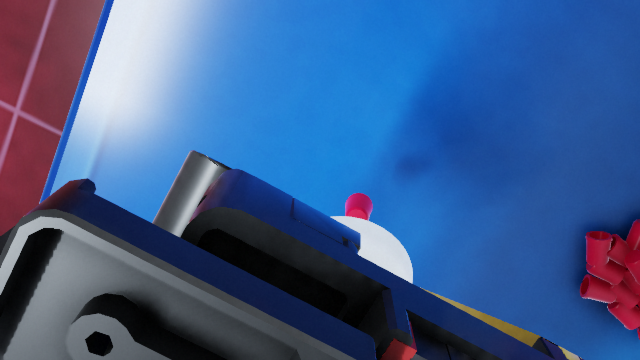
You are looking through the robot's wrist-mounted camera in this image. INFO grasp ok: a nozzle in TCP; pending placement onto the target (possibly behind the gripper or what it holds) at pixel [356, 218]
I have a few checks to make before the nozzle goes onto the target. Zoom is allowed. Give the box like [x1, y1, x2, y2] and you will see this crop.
[240, 140, 460, 360]
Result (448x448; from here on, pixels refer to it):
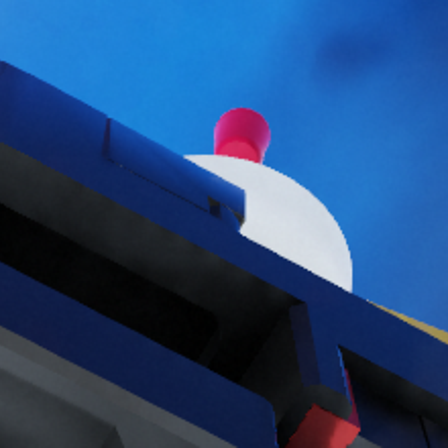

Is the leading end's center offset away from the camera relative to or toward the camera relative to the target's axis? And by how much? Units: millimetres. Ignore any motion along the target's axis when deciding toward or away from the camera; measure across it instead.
2.2 mm toward

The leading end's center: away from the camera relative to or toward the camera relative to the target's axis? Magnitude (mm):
2.2 mm toward

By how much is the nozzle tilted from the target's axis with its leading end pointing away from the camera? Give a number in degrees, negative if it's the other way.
-11.4

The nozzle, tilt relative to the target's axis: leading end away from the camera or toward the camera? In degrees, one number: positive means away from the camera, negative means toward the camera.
-11.4
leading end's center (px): (215, 266)
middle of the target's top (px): (237, 159)
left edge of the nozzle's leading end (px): (83, 240)
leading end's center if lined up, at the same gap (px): (214, 283)
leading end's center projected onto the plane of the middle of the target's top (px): (238, 145)
